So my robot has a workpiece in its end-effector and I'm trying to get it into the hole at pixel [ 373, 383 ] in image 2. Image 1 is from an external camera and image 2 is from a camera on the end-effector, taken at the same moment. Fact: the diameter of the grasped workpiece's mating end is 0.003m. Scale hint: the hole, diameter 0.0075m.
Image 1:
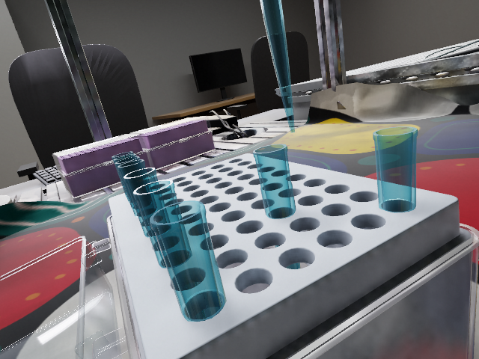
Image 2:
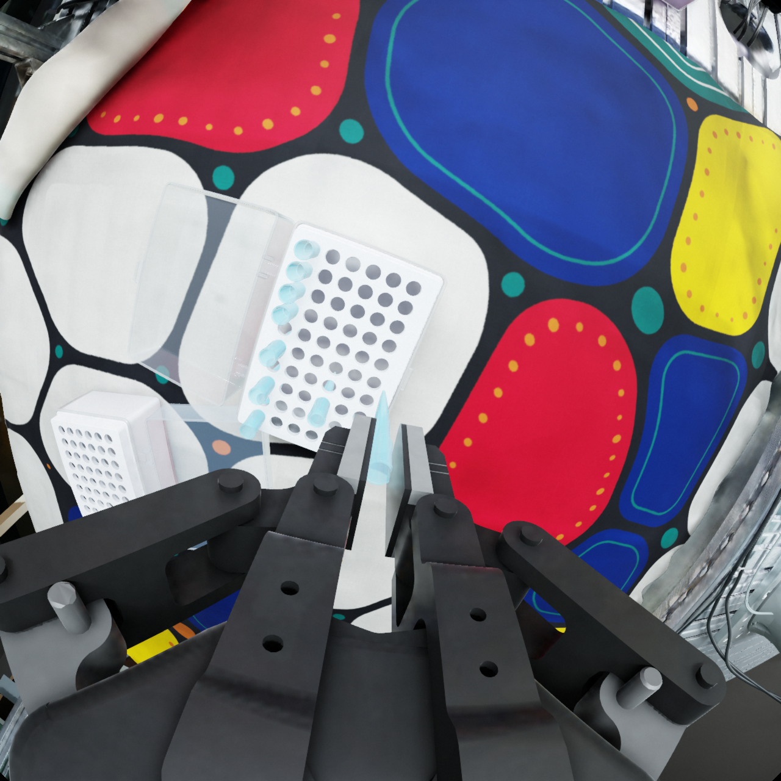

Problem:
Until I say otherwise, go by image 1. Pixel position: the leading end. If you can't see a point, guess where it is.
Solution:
(292, 132)
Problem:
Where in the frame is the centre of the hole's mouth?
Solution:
(296, 177)
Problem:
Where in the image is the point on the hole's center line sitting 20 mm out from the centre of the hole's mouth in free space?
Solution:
(287, 124)
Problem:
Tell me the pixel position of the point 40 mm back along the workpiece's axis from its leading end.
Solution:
(273, 15)
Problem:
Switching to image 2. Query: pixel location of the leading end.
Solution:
(383, 391)
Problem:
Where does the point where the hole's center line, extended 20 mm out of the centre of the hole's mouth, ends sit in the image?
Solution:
(372, 398)
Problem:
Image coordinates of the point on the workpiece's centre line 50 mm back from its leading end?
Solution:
(380, 441)
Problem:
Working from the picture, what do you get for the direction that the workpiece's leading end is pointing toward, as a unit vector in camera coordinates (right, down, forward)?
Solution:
[0.01, -0.35, 0.94]
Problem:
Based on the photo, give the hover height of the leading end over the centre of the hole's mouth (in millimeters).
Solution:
16.0 mm
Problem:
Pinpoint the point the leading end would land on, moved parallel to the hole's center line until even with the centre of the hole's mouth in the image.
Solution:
(384, 380)
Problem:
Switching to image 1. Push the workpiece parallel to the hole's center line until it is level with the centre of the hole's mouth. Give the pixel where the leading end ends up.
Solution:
(299, 172)
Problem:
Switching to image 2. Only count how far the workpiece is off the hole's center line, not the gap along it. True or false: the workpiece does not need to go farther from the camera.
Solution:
False
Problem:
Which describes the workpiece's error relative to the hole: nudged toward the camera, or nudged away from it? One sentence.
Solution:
It's nudged toward the camera.
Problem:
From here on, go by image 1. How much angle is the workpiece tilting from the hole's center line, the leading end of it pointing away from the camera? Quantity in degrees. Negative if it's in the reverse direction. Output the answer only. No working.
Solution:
0
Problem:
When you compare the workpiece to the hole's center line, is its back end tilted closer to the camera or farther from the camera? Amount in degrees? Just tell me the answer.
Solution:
0°
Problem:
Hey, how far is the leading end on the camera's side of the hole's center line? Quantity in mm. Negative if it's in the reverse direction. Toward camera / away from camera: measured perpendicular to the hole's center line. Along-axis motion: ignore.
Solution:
-5.5
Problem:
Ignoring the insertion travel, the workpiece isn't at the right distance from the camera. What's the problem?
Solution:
It's too far from the camera.
